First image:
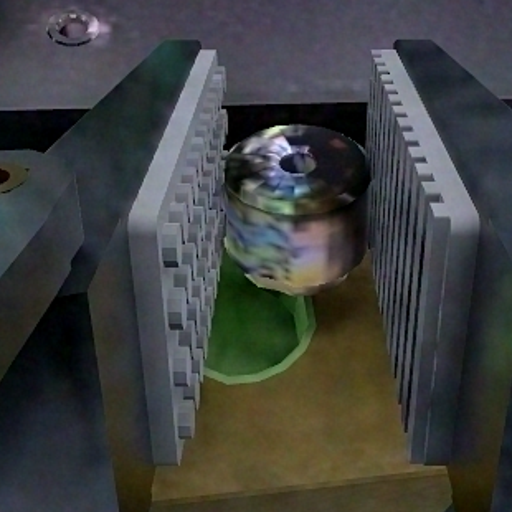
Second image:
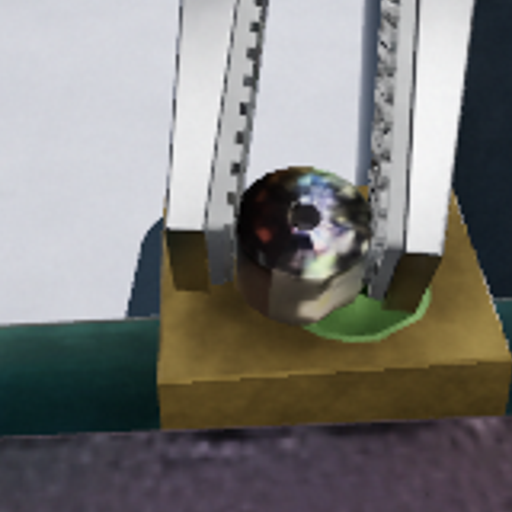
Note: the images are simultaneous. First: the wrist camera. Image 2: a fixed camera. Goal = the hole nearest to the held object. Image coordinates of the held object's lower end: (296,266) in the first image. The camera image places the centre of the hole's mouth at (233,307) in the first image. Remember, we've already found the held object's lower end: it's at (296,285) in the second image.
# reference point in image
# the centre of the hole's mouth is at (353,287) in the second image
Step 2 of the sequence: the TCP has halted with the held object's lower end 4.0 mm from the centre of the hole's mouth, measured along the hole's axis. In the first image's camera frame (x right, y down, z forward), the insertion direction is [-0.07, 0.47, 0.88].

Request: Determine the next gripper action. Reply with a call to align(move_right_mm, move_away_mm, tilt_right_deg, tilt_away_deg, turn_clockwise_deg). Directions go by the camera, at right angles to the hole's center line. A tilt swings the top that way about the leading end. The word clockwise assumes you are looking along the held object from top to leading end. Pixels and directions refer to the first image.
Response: align(-8.0, -5.3, 6, -15, 0)
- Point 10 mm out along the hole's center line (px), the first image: (235,267)
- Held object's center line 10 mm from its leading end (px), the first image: (297,206)
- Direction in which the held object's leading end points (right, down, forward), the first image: [0.01, 0.69, 0.73]
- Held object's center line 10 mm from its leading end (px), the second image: (301,245)
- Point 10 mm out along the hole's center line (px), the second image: (356,235)
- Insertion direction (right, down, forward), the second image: [-0.03, 0.84, 0.54]
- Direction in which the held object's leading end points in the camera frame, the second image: [-0.10, 0.66, 0.74]
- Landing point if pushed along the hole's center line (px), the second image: (296,306)
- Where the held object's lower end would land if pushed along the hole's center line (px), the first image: (294,281)

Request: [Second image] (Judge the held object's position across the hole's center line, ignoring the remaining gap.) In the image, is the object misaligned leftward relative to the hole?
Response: Yes

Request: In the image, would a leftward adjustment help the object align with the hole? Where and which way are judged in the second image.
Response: No

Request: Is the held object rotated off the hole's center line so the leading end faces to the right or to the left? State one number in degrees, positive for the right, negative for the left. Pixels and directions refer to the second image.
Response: -4

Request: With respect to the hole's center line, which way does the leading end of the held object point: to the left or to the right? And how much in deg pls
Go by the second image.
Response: Left, 4 deg

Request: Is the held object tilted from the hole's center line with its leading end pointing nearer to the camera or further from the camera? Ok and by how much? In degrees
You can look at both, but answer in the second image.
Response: Further, 16 deg
